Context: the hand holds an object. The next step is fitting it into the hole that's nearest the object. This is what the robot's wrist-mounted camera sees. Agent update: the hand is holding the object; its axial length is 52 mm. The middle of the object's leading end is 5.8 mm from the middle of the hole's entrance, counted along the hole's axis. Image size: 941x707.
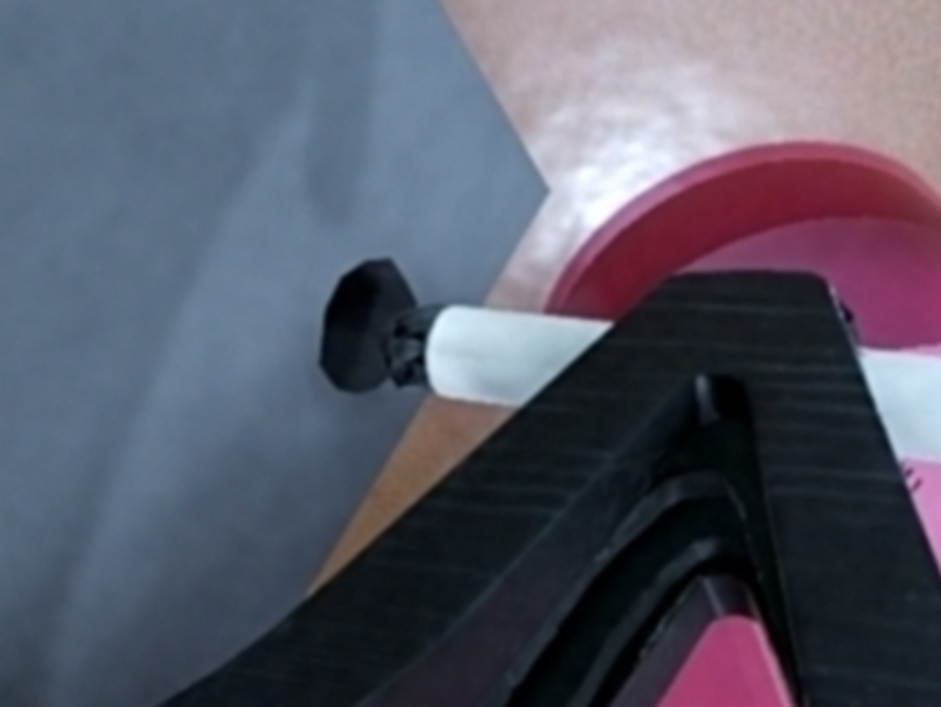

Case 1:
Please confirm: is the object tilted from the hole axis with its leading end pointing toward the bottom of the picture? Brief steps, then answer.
Leading end at (382, 340)
30 mm back along its center line: (777, 387)
If it were straight, that would be at (736, 431)
The difference has a component of 53.4 px toward the top of the picture
At about 15.45 px/mm, that's 53.4 / 15.45 = 3.5 mm
Its rear end leans asin(3.5 / 30) = 7° that way, so its leading end points toward the bottom of the picture
Final answer: Yes
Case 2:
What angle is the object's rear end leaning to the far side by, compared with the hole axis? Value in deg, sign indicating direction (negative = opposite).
10
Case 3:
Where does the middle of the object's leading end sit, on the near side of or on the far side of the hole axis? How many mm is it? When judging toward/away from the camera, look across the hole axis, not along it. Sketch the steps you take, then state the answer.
Leading end at (382, 340), hole at (369, 329)
Gap along the axis ≈ 5.8 mm
Pushed straight in, it lands at (326, 326)
Its miss has a component of 42.8 px to the near side
Scale that way ≈ 8.39 px/mm
Offset = 42.8 / 8.39 = 5.1 mm
Final answer: Near side, 5.1 mm
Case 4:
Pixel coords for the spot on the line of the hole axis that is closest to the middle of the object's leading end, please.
(425, 344)
